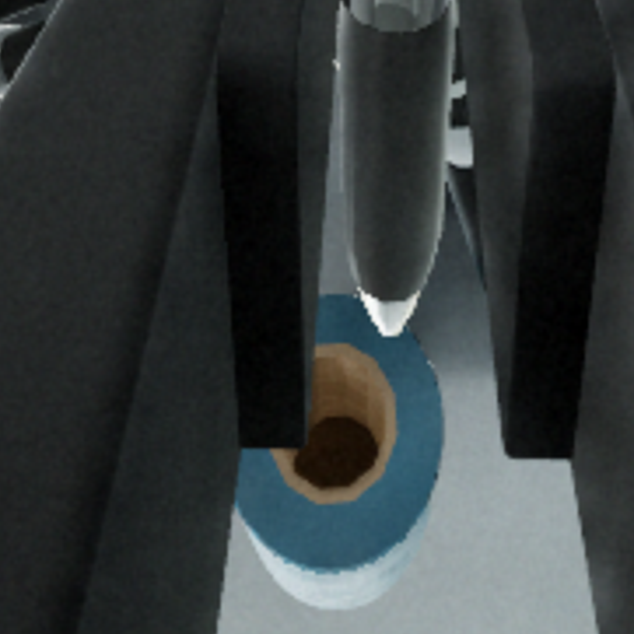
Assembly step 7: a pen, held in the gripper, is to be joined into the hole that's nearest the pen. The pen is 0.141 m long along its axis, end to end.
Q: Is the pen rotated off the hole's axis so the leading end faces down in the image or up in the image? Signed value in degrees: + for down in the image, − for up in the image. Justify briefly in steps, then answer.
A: Leading end at [389, 327]
50 mm back along its center line: [395, 40]
If it were straight, that would be at [396, 143]
The difference has a component of 108.0 px up in the image
At about 10.98 px/mm, that's 108.0 / 10.98 = 9.8 mm
Its tail end leans asin(9.8 / 50) = 11° that way, so its leading end points down in the image
Answer: 11
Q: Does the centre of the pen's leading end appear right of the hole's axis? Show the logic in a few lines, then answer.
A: Leading end at [389, 327], hole at [332, 419]
Gap along the axis ≈ 1.8 mm
Pushed straight in, it lands at [389, 332]
Its miss has a component of 56.4 px right
Scale that way ≈ 8.51 px/mm
Offset = 56.4 / 8.51 = 6.6 mm
Answer: Yes
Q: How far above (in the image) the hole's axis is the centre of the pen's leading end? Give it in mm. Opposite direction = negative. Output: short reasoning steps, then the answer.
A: Leading end at [389, 327], hole at [332, 419]
Gap along the axis ≈ 1.8 mm
Pushed straight in, it lands at [389, 332]
Its miss has a component of 87.4 px up in the image
Scale that way ≈ 10.31 px/mm
Offset = 87.4 / 10.31 = 8.5 mm
Answer: 8.5
